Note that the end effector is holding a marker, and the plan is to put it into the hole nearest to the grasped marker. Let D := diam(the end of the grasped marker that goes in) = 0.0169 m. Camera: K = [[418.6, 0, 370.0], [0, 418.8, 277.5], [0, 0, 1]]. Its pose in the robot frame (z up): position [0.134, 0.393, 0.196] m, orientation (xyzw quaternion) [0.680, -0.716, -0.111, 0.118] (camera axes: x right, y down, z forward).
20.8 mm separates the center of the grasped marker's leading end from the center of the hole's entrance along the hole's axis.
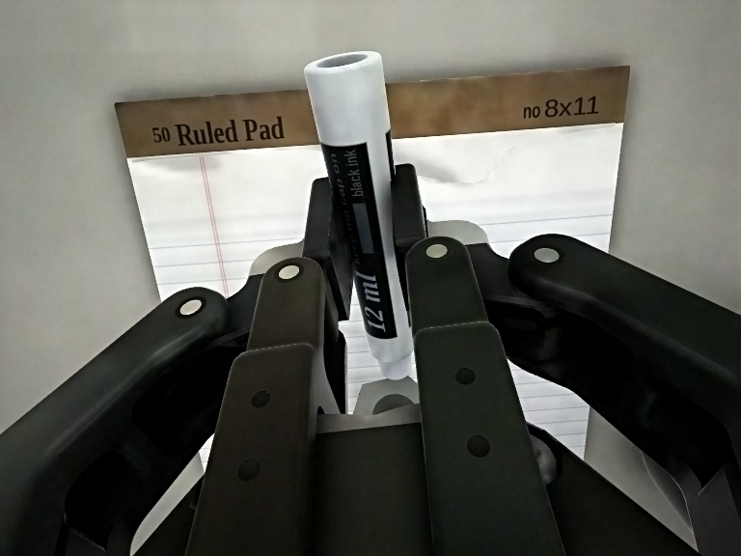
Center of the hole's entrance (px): (395, 415)
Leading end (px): (396, 366)
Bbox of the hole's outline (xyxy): [372, 394, 418, 438]
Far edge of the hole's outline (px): (395, 393)
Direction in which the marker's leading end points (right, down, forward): [0.15, 0.78, 0.61]
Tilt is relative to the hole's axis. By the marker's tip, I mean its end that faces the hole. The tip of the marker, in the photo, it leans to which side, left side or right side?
right
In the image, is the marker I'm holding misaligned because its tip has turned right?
Yes
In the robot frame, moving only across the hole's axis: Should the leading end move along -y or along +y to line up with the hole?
+y
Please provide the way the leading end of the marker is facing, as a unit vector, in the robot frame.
[-0.94, -0.11, -0.32]
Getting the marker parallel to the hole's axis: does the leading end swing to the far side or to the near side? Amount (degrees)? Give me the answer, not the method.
Far side, 10.9 degrees
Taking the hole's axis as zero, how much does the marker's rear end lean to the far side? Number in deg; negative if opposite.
10.9
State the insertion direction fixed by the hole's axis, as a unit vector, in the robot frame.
[-0.86, 0.00, -0.51]
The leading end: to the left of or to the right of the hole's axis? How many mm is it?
0 mm
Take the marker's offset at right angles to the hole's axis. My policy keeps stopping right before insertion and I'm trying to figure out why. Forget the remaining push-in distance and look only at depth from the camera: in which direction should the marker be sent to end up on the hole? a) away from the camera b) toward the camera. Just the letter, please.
b
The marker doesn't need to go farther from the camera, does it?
No, it doesn't.
